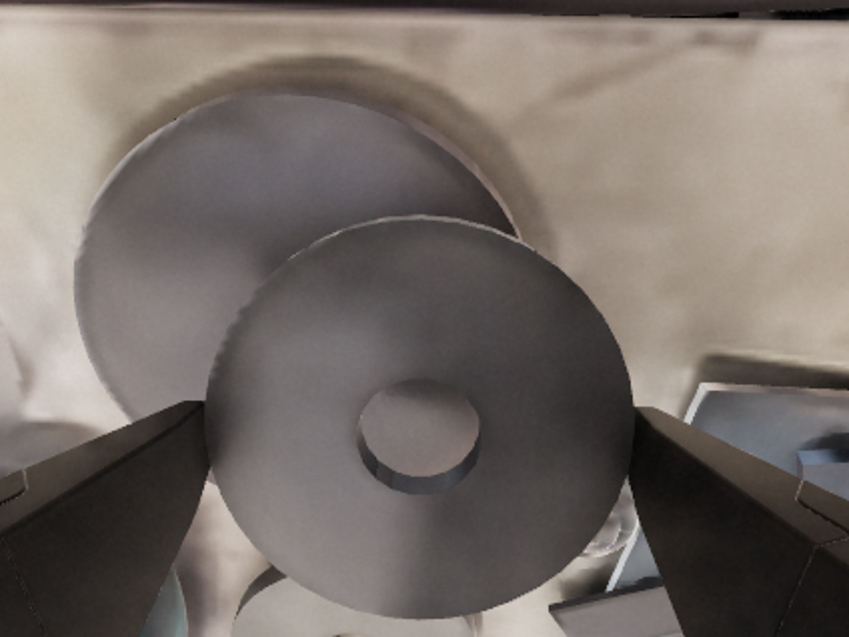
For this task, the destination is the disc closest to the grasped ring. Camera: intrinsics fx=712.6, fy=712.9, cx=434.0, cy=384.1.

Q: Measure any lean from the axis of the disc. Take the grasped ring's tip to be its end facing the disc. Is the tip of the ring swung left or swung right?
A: It's swung right.
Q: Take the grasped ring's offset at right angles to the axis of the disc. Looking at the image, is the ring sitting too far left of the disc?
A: No
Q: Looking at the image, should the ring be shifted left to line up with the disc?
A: Yes
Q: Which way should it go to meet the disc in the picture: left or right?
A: Left
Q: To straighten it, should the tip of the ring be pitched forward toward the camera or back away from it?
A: The tip should be pitched forward toward the camera.
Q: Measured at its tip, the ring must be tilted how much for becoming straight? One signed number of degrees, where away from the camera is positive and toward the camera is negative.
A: -13°
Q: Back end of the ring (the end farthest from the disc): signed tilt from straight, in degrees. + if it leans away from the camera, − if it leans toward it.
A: -13°
